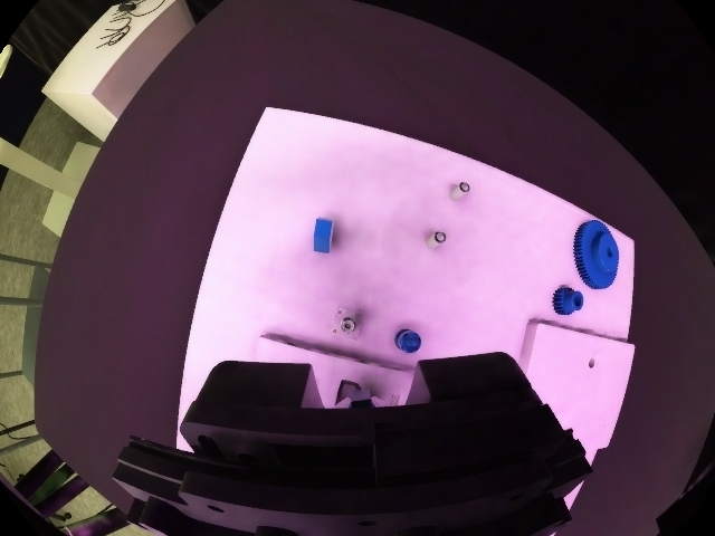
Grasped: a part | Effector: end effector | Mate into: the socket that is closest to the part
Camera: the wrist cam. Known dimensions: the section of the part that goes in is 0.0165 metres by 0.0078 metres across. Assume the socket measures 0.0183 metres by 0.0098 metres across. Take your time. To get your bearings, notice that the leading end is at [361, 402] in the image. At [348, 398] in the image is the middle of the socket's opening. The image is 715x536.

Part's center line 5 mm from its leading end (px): [361, 404]
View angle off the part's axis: 19.7°
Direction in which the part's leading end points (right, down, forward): [-0.01, 0.12, 0.99]
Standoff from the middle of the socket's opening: 1.5 mm
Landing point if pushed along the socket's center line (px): [361, 401]
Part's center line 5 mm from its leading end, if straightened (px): [362, 404]
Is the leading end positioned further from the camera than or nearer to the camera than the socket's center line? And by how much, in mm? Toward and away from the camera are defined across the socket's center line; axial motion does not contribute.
Further, 3.2 mm
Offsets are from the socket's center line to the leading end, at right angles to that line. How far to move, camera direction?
3.2 mm toward the camera.
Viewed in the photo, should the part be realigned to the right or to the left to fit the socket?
Left
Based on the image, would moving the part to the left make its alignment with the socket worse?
No
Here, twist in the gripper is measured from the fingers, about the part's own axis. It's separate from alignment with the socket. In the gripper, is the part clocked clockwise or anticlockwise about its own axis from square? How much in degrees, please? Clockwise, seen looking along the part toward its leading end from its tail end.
Anticlockwise, 6.5°
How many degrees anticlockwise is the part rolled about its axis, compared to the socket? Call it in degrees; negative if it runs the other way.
22.1
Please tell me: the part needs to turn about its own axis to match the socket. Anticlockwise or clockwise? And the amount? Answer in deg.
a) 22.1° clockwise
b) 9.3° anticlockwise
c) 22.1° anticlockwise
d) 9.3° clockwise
a
